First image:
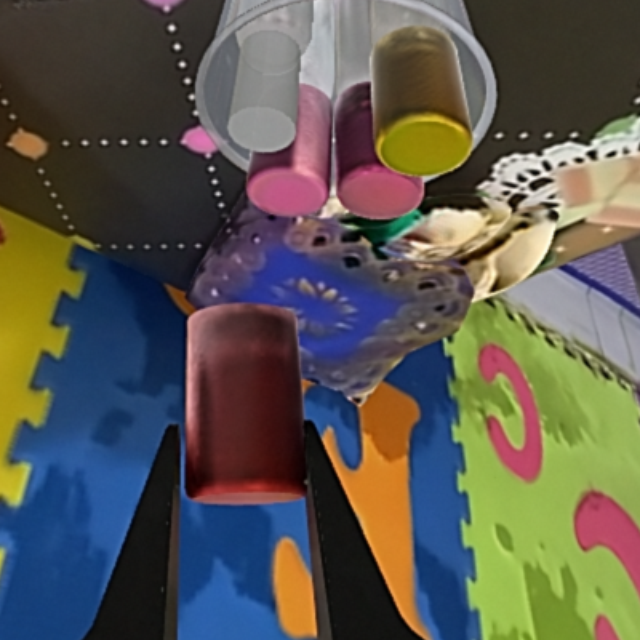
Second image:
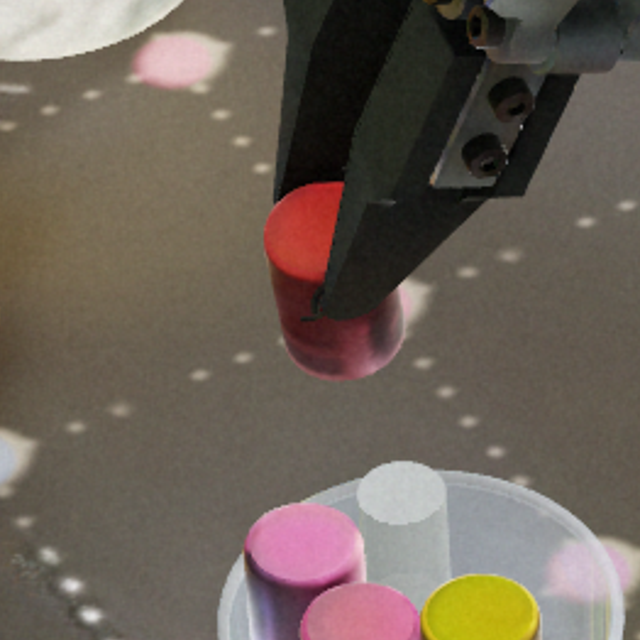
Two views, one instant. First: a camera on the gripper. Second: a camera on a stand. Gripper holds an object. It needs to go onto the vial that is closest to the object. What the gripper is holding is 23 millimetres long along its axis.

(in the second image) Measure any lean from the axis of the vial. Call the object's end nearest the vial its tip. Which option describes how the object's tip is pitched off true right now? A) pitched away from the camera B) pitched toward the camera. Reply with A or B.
A
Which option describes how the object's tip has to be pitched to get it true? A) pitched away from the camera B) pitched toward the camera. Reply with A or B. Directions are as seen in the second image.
B
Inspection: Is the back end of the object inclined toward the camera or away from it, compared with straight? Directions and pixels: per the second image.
The back end is inclined 9.7° toward the camera.
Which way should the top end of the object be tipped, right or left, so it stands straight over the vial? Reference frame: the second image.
It should be tipped right.
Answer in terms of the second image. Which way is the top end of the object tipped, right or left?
It's tipped left.
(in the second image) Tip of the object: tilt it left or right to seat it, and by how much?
Left by 4.8°
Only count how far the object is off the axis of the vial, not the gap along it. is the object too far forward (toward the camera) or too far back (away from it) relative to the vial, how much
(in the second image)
too far forward, 1.9 mm
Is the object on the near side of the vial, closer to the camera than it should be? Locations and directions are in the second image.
Yes
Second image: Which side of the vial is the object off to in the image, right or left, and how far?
Left, 6.3 mm
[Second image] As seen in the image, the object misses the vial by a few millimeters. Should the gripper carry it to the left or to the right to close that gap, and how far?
To the right, 6.3 mm
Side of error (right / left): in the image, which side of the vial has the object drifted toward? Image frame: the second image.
Left
